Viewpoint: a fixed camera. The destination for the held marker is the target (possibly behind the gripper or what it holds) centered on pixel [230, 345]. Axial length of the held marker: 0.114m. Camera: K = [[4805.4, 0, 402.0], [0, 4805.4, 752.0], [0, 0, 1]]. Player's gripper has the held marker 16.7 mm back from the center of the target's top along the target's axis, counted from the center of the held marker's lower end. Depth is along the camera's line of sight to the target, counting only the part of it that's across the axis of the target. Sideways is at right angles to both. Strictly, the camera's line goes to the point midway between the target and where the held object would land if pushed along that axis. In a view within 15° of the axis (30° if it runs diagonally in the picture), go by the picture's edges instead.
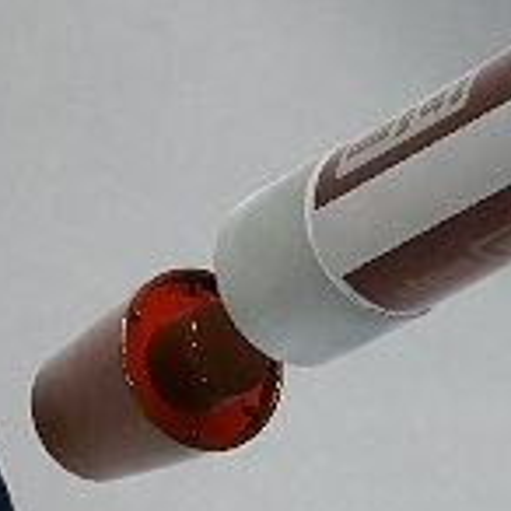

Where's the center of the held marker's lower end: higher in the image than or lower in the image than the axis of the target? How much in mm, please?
Higher, 3.1 mm
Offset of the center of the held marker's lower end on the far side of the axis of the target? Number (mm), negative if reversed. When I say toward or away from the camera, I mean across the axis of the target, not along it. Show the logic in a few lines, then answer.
Leading end at (290, 280), target at (230, 345)
Gap along the axis ≈ 16.7 mm
Pushed straight on, it lands at (202, 324)
Its miss has a component of 16.0 px to the near side
Scale that way ≈ 8.27 px/mm
Offset = 16.0 / 8.27 = 1.9 mm
Final answer: -1.9
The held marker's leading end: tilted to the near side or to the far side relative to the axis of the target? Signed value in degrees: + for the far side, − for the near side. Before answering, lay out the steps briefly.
If it were straight, the held marker would be seen about 36° from end-on
It's seen about 39° from end-on
Its tail end leans 39 - 36 = 3° to the far side, so its leading end points to the near side
Final answer: -3
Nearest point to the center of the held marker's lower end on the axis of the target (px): (319, 302)
